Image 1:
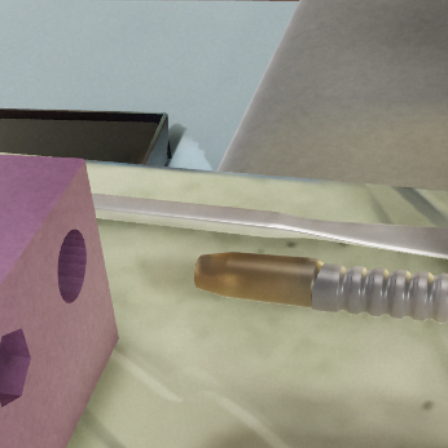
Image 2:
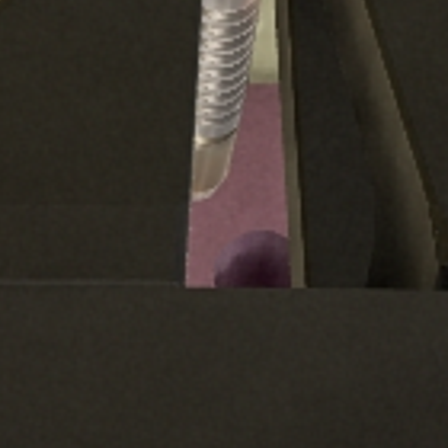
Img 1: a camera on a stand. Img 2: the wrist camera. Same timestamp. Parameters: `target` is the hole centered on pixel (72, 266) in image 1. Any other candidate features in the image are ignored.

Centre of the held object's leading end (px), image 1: (197, 271)
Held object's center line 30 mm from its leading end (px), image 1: (382, 288)
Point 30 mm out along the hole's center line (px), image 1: (254, 283)
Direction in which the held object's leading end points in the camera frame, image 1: [-0.94, -0.12, 0.31]
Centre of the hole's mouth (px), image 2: (260, 273)
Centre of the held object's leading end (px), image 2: (195, 179)
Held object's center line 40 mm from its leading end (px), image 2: (216, 34)
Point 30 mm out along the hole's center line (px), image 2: (279, 184)
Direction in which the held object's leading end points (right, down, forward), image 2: [-0.08, 0.44, 0.90]
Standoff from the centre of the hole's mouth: 18 mm
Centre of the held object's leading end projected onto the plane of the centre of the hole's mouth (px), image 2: (188, 233)
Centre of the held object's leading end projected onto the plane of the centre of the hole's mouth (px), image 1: (96, 262)
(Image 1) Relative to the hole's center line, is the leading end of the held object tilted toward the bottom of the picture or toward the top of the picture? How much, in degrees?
0°
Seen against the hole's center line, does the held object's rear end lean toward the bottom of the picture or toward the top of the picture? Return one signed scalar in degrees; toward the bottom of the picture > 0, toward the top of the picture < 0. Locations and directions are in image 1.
0
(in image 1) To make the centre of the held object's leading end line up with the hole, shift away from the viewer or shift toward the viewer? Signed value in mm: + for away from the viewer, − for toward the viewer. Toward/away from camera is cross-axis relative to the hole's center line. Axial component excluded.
-10
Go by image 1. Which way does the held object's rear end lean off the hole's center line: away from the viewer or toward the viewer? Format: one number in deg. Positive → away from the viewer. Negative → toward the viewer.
-1
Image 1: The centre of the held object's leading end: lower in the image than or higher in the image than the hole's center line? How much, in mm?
Higher, 1 mm
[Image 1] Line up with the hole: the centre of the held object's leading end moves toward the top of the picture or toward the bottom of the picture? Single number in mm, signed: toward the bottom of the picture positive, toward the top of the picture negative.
1
